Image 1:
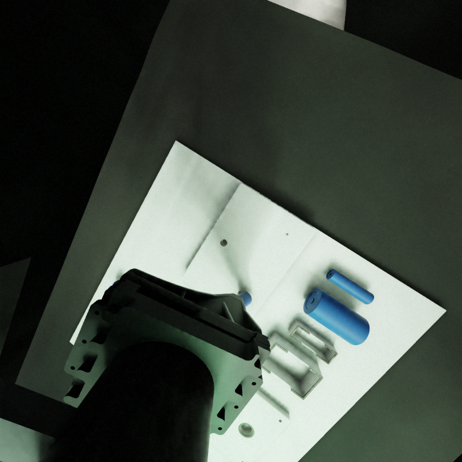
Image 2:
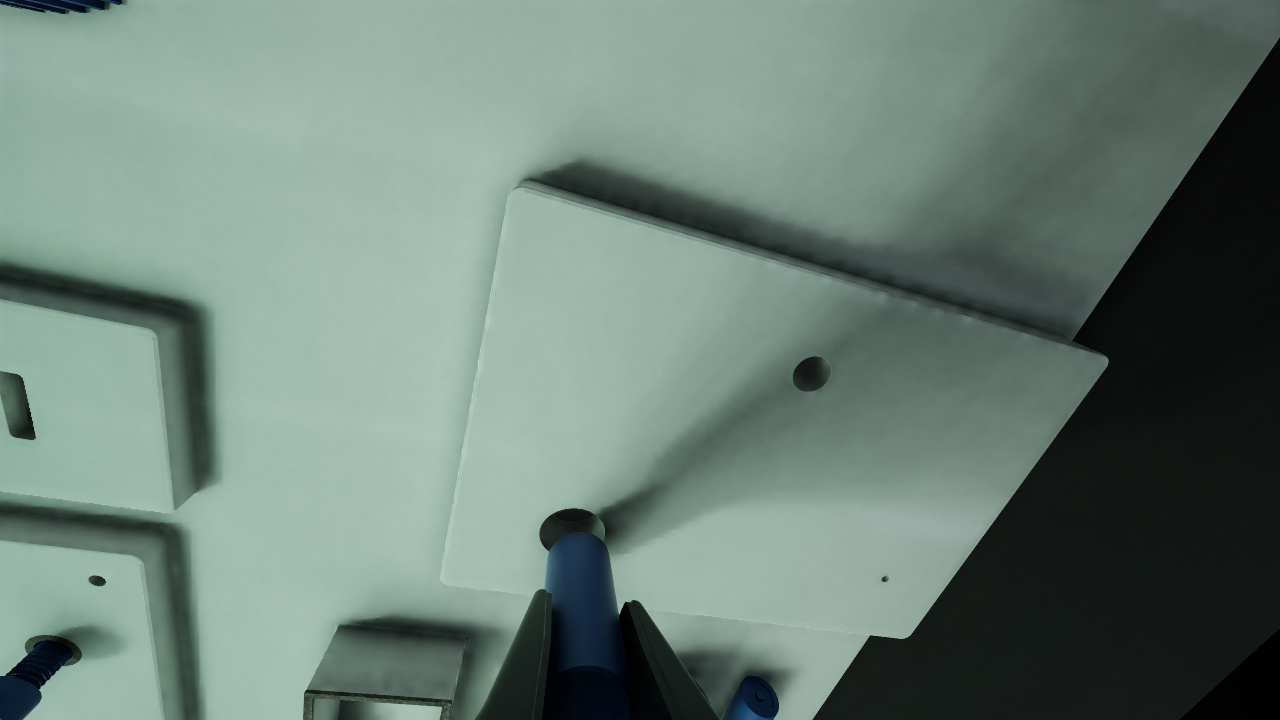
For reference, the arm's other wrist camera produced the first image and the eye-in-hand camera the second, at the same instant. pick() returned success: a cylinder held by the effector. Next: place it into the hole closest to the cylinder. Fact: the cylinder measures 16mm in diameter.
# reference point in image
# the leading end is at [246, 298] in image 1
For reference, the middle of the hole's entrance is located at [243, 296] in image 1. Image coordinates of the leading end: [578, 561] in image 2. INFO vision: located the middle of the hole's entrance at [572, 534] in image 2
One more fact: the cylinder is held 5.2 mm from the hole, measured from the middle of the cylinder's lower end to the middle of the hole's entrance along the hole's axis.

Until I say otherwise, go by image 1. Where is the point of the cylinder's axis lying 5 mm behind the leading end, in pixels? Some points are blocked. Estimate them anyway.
[244, 299]
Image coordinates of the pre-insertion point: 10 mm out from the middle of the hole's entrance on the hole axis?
[242, 300]
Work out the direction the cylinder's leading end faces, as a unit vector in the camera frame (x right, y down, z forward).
[0.49, 0.08, 0.87]
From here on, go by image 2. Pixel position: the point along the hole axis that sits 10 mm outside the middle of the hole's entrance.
[571, 564]
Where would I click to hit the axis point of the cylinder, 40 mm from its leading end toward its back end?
[581, 672]
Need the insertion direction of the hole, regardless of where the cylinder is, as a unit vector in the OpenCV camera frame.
[-0.10, -0.42, 0.90]
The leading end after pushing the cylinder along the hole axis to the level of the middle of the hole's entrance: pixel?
[578, 545]
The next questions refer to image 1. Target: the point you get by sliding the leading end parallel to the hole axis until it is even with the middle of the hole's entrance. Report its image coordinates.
[246, 296]
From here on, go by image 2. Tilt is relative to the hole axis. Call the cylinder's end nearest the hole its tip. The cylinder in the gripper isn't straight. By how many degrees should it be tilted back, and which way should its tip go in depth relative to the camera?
19.9°, tip toward the camera
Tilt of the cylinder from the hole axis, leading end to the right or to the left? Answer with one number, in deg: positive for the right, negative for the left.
-1.1
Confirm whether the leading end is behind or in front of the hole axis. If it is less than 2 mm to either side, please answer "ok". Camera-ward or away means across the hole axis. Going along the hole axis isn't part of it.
behind
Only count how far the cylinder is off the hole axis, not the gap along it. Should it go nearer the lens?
Yes
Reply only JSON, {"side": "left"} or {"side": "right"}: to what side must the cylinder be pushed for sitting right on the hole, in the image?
{"side": "left"}
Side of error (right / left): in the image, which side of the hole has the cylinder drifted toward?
Right
